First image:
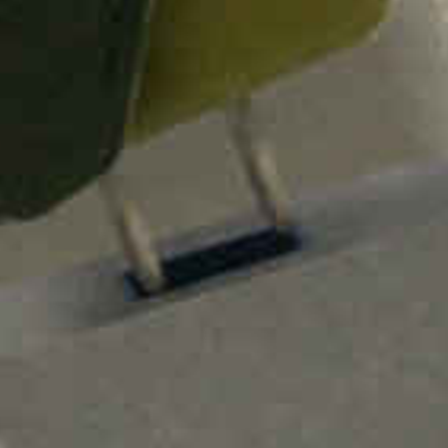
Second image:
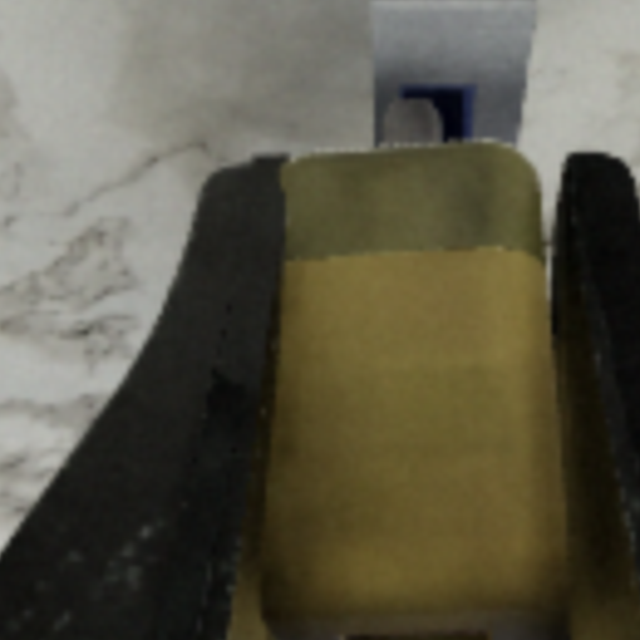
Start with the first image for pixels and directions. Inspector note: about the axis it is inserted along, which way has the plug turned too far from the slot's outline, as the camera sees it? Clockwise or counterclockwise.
counterclockwise

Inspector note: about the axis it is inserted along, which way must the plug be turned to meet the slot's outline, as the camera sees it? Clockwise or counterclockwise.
clockwise

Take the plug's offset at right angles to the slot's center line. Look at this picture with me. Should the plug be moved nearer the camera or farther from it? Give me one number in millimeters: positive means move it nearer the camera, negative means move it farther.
-2.1 mm

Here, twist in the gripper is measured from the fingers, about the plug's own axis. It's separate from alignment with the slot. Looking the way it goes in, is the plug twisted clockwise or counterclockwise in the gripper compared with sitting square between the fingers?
It's twisted counterclockwise in the gripper.

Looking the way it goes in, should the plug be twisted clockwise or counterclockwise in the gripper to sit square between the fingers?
It should be twisted clockwise in the gripper.

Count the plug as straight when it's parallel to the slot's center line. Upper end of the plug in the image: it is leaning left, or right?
left

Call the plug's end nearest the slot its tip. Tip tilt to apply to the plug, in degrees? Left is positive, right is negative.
+5.2°
